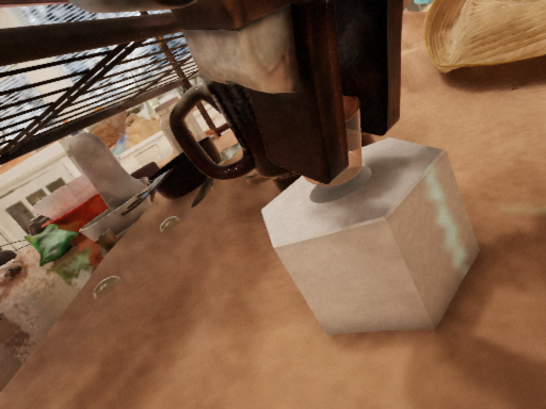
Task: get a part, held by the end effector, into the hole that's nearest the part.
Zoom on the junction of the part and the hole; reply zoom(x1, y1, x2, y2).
zoom(280, 120, 410, 250)
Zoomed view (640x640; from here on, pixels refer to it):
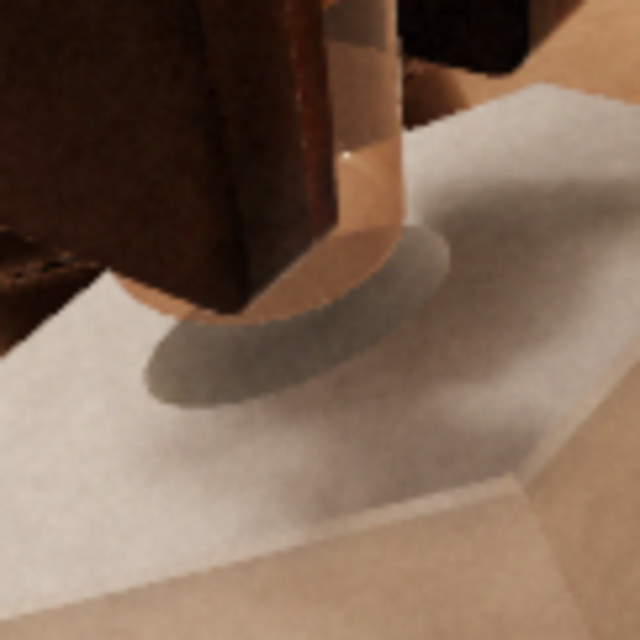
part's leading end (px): (252, 232)
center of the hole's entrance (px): (291, 313)
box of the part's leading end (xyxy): [104, 144, 407, 332]
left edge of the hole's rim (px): (140, 384)
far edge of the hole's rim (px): (266, 262)
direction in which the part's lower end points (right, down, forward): [0.25, 0.73, 0.64]
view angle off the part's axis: 54 degrees
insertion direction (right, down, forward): [0.47, 0.81, 0.34]
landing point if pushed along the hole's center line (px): (291, 312)
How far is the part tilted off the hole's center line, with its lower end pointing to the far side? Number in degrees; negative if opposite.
+18
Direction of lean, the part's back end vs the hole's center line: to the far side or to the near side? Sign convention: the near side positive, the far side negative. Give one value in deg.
+18
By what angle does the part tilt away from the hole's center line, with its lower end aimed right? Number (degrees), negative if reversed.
-13
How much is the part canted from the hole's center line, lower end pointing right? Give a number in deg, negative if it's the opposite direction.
-13
